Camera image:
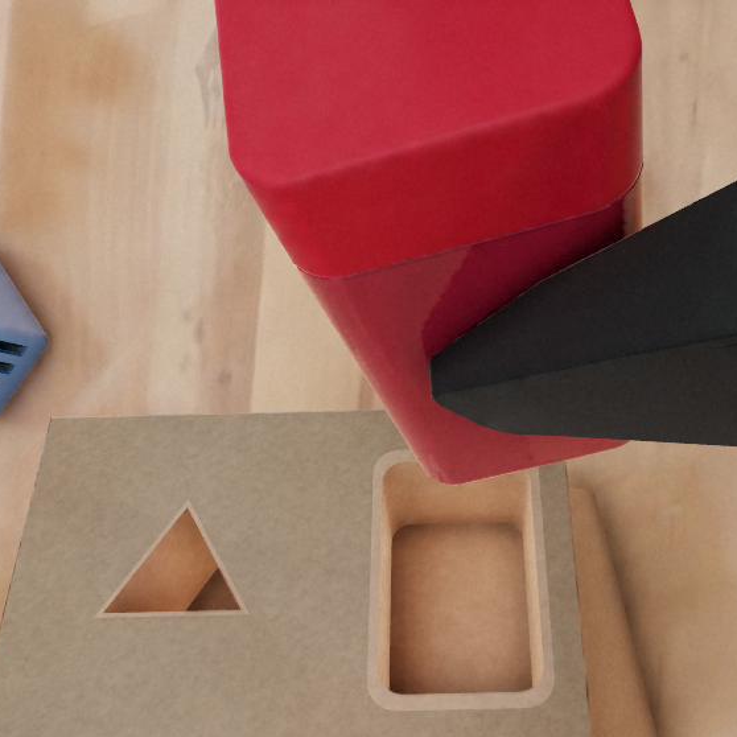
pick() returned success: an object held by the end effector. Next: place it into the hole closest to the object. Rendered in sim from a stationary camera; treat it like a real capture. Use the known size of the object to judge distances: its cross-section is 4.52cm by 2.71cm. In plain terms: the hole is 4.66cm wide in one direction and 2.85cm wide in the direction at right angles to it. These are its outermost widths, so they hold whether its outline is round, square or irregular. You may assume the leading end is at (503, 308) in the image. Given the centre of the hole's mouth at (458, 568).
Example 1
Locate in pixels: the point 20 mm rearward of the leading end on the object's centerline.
(475, 208)
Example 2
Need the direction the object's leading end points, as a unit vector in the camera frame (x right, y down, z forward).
[0.20, 0.32, 0.93]
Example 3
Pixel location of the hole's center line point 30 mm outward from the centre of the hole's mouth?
(456, 483)
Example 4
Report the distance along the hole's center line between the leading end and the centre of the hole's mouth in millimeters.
61.4 mm
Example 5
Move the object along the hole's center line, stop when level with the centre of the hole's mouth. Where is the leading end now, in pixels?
(491, 535)
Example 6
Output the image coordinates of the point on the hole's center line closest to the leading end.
(453, 351)
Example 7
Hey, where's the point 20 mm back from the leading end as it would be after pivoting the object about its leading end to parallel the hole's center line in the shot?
(509, 180)
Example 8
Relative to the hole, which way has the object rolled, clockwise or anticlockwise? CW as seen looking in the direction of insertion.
anticlockwise
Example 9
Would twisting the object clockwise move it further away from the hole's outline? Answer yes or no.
No
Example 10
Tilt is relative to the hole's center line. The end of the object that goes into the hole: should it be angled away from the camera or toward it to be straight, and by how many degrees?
Toward the camera, 10.5°
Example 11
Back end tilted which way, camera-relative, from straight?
Toward the camera.
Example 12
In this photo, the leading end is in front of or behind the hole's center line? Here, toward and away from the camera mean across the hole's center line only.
behind
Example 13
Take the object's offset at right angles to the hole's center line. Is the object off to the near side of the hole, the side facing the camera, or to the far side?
far
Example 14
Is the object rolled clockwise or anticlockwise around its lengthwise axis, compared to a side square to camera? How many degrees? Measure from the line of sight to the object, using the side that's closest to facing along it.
2.9° clockwise
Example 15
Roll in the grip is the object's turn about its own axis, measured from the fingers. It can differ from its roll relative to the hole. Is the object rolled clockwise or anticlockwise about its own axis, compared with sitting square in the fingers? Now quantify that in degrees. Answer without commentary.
6.8° anticlockwise
